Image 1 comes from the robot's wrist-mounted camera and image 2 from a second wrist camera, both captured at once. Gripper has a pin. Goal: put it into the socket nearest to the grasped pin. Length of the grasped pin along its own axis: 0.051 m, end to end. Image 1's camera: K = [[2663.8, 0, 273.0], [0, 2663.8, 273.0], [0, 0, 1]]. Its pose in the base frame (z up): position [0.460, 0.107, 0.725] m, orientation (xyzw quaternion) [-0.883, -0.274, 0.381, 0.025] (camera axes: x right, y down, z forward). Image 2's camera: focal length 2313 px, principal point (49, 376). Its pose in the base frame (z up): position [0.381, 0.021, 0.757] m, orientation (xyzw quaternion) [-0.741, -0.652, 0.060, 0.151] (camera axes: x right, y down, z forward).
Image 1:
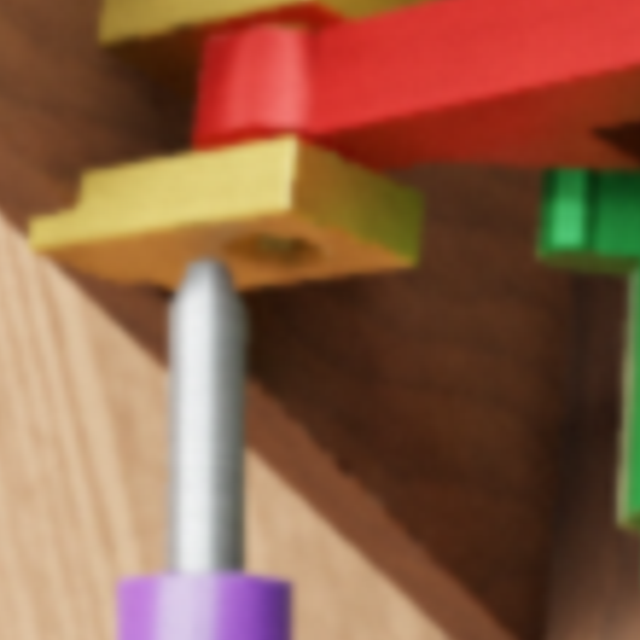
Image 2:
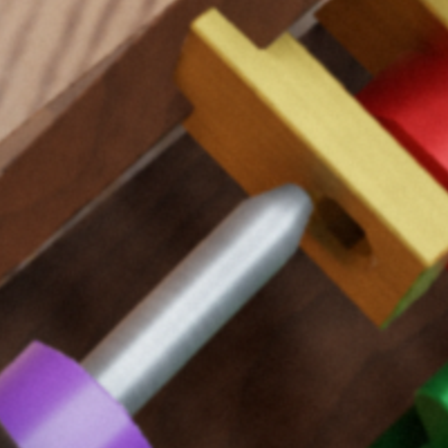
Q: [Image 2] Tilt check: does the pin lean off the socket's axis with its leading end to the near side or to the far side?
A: near side

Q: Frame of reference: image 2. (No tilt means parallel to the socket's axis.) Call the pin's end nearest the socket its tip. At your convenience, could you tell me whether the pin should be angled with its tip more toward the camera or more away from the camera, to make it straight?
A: Away

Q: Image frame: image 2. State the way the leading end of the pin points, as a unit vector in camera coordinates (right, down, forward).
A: [0.69, -0.69, 0.22]

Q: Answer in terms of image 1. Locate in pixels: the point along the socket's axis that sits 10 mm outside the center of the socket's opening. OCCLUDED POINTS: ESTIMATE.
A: (264, 375)

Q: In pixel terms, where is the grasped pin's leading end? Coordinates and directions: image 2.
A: (301, 194)

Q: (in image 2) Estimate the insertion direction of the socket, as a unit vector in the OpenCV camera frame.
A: [0.72, -0.63, 0.28]

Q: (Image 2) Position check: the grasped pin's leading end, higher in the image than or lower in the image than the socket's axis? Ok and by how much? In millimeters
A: higher, 4.4 mm

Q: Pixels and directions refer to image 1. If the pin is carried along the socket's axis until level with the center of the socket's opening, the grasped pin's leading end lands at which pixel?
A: (210, 244)

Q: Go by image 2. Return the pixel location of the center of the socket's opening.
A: (337, 232)

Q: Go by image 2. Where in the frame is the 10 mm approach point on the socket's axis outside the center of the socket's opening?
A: (254, 306)

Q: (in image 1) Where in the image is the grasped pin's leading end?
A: (208, 261)

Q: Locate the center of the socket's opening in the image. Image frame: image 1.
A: (276, 249)

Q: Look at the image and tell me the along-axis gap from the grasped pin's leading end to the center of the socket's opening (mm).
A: 1.4 mm

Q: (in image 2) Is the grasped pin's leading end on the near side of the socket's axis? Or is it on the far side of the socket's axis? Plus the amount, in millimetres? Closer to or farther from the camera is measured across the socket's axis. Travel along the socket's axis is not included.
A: near side, 2.8 mm

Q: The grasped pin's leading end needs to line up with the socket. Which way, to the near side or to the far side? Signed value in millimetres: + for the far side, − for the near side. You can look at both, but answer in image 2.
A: 2.8

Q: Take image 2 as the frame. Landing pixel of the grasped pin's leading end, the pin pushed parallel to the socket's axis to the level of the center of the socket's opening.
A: (313, 184)

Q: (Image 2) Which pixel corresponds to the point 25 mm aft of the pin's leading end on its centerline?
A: (92, 402)

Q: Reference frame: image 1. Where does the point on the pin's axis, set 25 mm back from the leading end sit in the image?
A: (204, 583)
